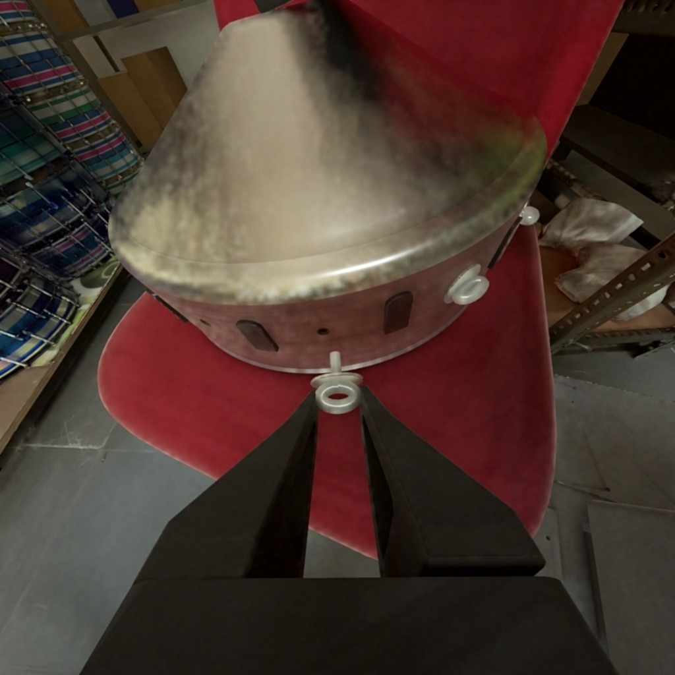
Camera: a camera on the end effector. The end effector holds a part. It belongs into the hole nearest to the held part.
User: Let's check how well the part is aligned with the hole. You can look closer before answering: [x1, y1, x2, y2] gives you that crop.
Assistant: [280, 310, 390, 420]
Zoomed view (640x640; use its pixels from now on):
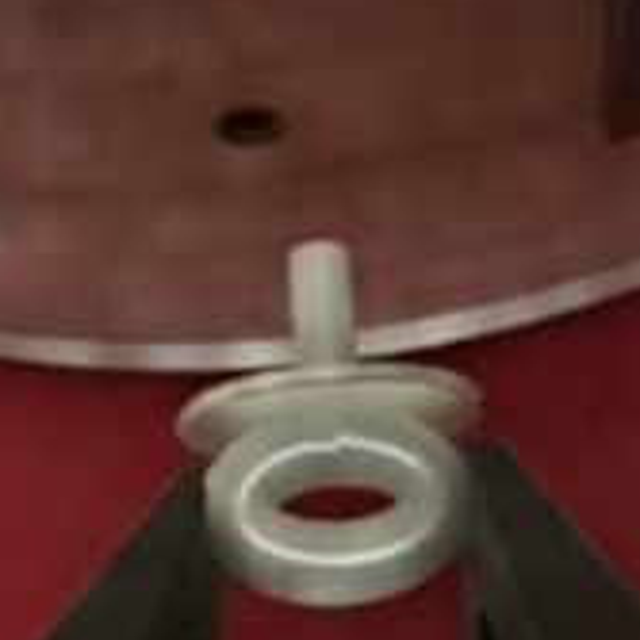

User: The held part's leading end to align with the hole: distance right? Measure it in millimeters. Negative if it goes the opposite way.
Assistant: -6.0

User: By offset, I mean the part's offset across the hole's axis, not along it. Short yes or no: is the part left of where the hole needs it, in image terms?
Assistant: No

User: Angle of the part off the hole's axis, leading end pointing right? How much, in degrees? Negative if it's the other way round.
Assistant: -1

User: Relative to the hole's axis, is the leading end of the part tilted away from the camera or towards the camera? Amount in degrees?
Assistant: towards, 5 deg
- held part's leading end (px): (318, 253)
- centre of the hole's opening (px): (249, 129)
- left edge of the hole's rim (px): (218, 130)
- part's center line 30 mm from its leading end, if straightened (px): (340, 577)
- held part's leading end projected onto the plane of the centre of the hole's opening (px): (309, 126)
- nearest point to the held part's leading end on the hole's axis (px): (254, 256)
